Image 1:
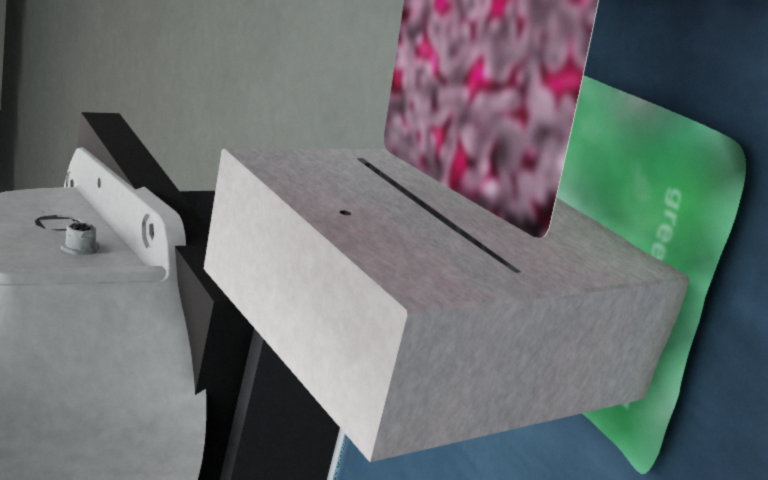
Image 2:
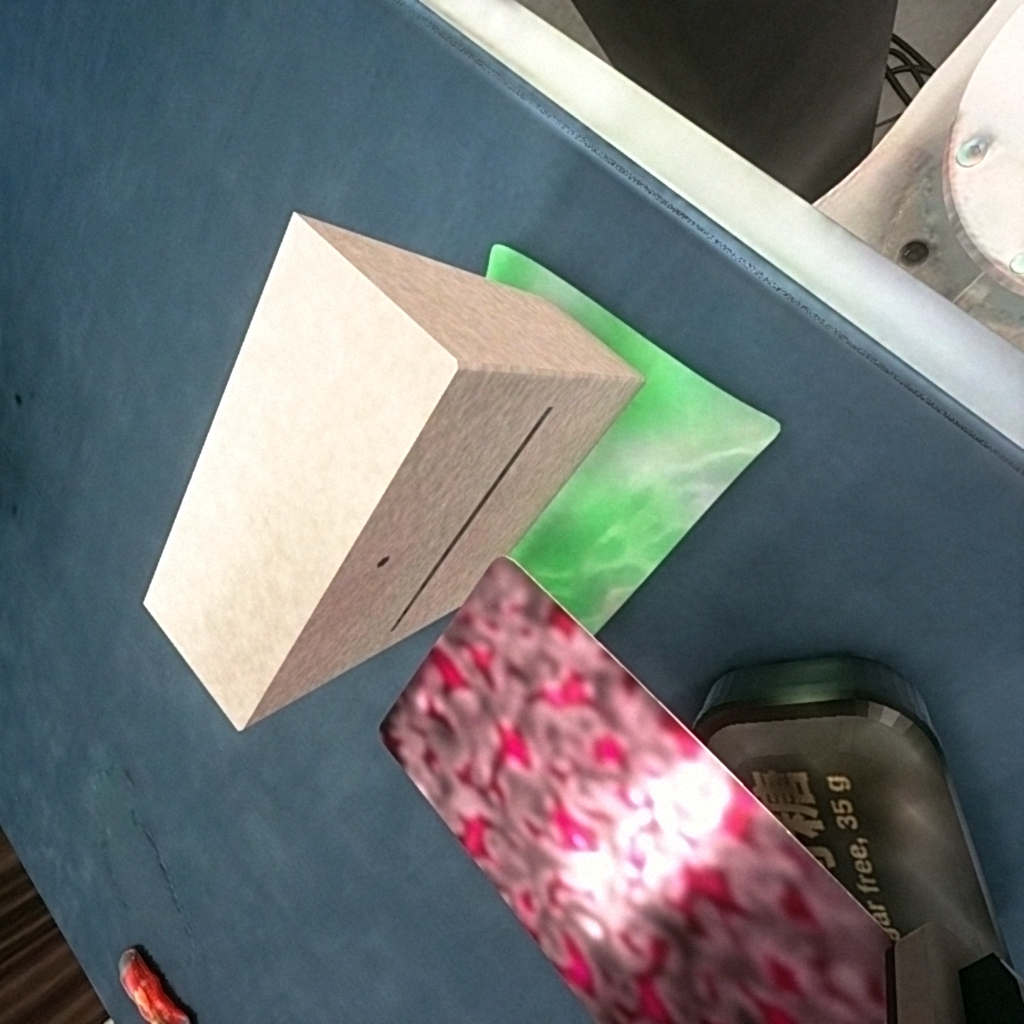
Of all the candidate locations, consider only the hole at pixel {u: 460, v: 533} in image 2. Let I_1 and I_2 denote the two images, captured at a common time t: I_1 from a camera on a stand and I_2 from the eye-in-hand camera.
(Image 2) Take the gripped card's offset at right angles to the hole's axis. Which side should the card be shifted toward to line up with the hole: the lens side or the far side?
the lens side
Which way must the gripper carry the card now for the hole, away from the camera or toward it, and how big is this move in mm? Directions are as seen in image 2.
Toward the camera, 3 mm.
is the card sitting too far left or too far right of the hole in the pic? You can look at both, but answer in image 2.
too far left
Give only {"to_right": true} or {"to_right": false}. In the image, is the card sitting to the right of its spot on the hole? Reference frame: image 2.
{"to_right": false}
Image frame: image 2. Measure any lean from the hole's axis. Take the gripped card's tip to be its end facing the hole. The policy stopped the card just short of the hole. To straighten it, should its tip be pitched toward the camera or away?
Its tip should be pitched toward the camera.
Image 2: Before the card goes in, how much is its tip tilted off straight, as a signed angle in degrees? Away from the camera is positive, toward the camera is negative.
+5°
